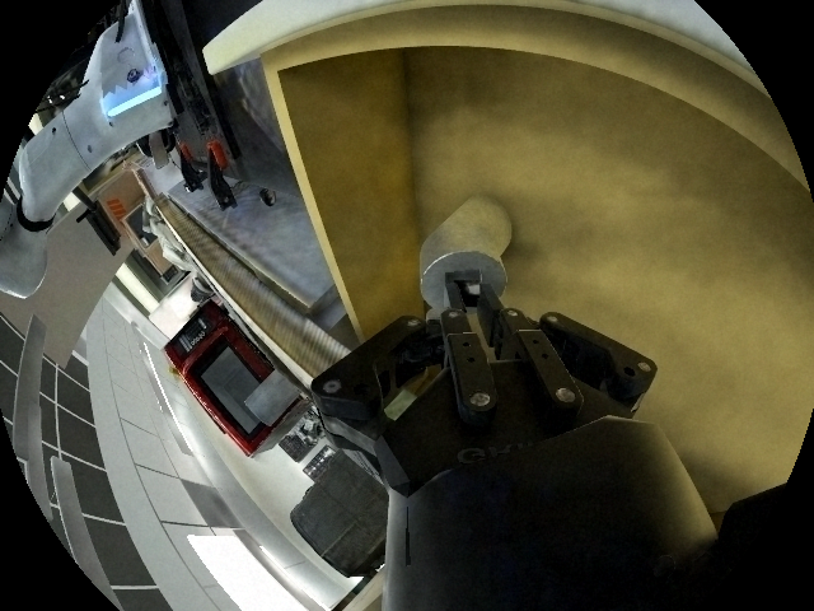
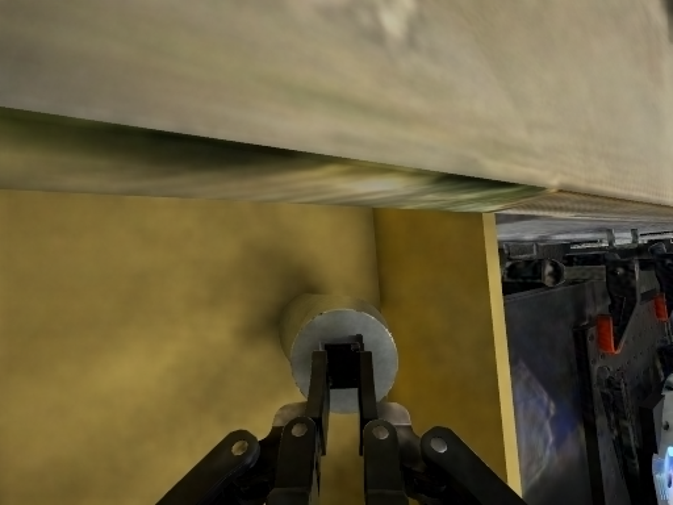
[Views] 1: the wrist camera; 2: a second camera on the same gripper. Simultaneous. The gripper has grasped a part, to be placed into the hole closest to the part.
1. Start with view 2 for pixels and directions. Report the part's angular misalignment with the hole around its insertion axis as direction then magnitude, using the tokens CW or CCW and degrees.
CW 9
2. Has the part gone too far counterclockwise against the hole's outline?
No
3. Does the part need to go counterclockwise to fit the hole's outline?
Yes
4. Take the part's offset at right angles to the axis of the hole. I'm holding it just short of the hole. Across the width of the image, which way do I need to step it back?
To the right.
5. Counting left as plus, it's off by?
1.1 mm
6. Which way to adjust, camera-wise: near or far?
Far.
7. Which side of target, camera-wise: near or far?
Near.
